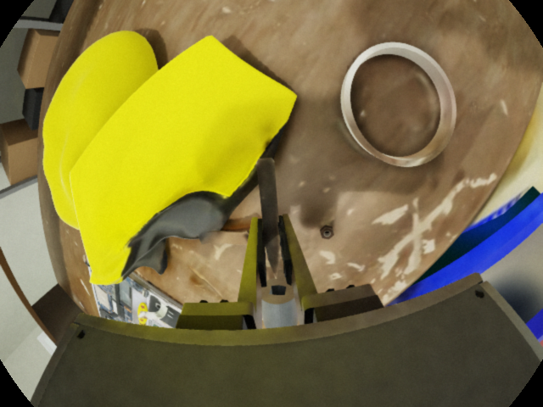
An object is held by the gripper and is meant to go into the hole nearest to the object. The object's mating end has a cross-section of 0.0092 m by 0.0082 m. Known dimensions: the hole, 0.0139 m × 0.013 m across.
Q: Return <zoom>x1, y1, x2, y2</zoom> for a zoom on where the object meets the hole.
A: <zoom>220, 220, 320, 320</zoom>
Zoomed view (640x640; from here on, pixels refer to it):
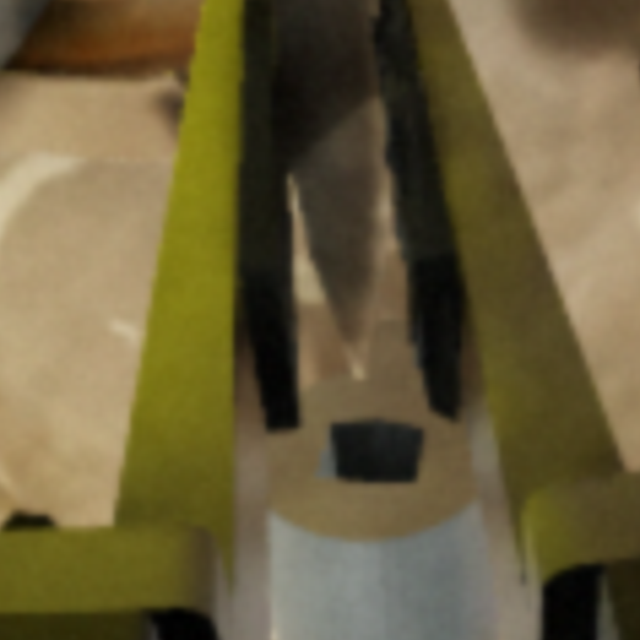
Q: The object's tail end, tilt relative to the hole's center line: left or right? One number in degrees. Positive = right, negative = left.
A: 0
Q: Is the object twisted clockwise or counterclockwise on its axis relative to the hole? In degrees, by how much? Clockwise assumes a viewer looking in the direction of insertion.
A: Hard to tell from this view: somewhere between 9° clockwise and 20° counterclockwise. A closer look or another angle would help.
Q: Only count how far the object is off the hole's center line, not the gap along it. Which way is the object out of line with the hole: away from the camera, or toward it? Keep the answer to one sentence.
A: It is out of line away from the camera.
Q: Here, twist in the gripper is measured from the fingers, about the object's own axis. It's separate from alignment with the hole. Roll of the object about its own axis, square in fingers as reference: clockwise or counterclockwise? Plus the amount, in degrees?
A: Hard to tell from this view: probably between 20° clockwise and 9° counterclockwise. A closer look or another angle would help.
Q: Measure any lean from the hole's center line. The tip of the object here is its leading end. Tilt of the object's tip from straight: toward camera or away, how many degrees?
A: Away, 16°
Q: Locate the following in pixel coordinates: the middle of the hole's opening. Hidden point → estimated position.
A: [372, 450]
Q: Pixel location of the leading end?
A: [357, 353]
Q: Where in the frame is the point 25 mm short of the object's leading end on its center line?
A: [346, 238]
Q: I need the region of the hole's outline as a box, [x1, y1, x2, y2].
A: [316, 419, 425, 483]
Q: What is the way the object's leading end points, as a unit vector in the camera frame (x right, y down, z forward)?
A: [0.07, 0.80, 0.60]
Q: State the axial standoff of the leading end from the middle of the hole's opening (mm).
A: 16.9
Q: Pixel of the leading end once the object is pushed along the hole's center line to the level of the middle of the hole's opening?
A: [366, 442]
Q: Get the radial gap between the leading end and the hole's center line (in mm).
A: 1.9
